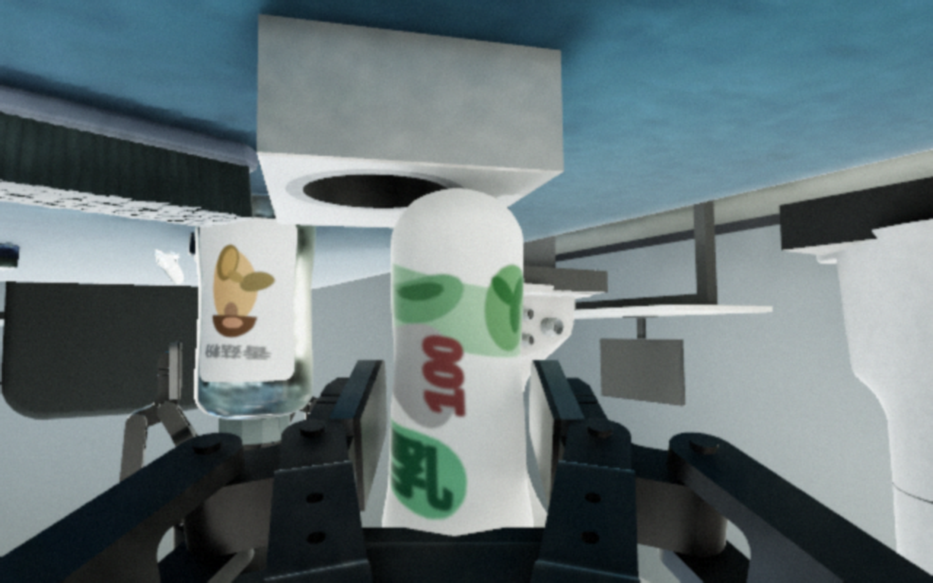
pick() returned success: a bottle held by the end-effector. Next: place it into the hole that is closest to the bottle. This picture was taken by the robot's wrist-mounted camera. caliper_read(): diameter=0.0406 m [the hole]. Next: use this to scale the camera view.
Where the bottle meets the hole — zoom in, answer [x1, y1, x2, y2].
[210, 43, 750, 583]
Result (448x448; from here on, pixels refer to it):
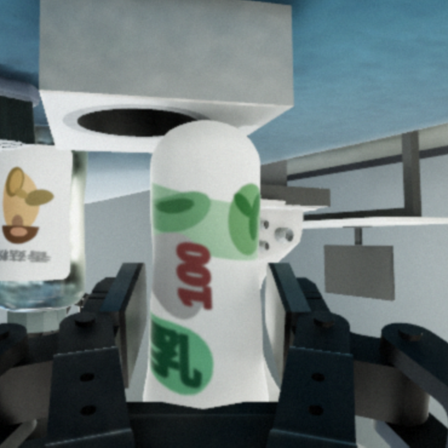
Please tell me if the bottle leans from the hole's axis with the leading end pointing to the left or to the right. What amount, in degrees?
Right, 1°
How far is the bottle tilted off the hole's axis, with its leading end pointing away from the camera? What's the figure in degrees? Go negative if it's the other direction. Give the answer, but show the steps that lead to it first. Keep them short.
If it were straight, the bottle would be seen about 78° from end-on
It's seen about 65° from end-on
Its back end leans 78 - 65 = 13° nearer to the camera, so its leading end points further from the camera
=> 13
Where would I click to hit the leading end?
(205, 132)
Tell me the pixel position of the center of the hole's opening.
(139, 124)
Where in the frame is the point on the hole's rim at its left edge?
(78, 123)
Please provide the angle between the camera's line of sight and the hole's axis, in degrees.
77°
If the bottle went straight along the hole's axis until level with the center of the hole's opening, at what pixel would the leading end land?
(205, 123)
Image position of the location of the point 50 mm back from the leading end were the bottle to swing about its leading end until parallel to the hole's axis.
(207, 280)
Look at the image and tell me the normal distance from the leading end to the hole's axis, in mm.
22.4 mm
